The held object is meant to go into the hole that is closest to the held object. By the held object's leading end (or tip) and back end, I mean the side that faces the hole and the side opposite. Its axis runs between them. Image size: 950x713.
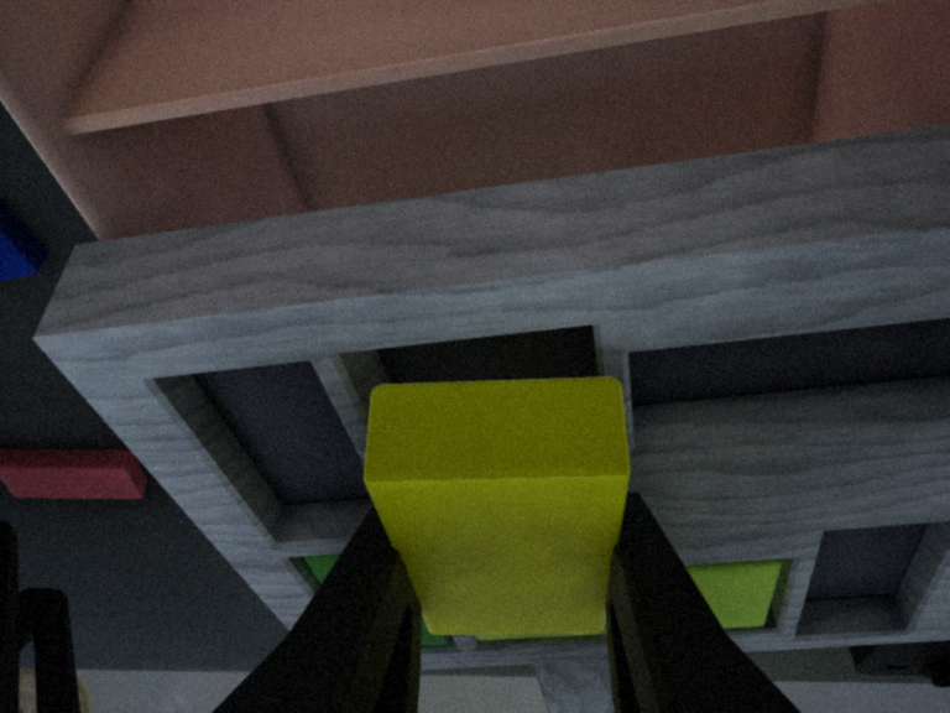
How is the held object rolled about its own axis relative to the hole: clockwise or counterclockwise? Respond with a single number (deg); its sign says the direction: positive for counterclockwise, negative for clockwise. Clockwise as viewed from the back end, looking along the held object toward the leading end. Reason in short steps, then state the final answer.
Across its leading end, its midline runs from [406, 488] to [608, 483]
Matched to the hole, that would run from [408, 492] to [608, 478]
So it's rolled about 6° clockwise
Final answer: -6
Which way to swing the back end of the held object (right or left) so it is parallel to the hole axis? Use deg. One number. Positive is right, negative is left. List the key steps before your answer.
Leading end at [506, 485]
10 mm back along its center line: [507, 553]
If it were straight, that would be at [507, 549]
The difference has a component of 0.3 px left
At about 7.41 px/mm, that's 0.3 / 7.41 = 0.0 mm
Its back end leans asin(0.0 / 10) = 0° that way
Final answer: 0
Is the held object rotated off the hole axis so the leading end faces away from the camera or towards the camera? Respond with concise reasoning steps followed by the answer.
Leading end at [506, 485]
10 mm back along its center line: [507, 553]
If it were straight, that would be at [507, 549]
The difference has a component of 3.8 px away from the camera
At about 3.45 px/mm, that's 3.8 / 3.45 = 1.1 mm
Its back end leans asin(1.1 / 10) = 6° that way, so its leading end points towards the camera
Final answer: towards
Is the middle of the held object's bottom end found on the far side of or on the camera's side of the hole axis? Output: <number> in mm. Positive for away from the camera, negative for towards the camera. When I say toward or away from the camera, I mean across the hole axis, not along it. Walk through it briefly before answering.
Leading end at [506, 485], hole at [501, 476]
Gap along the axis ≈ 3.3 mm
Pushed straight in, it lands at [506, 465]
Its miss has a component of 11.1 px towards the camera
Scale that way ≈ 3.69 px/mm
Offset = 11.1 / 3.69 = 3.0 mm
Final answer: -3.0
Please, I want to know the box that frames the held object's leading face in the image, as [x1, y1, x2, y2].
[369, 371, 621, 560]
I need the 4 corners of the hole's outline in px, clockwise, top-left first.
[332, 355], [596, 326], [621, 563], [438, 576]
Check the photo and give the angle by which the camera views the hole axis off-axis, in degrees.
58
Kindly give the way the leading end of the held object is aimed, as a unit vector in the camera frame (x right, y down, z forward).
[0.01, -0.83, 0.55]
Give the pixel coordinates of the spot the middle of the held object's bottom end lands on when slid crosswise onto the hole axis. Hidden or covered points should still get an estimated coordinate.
[501, 496]
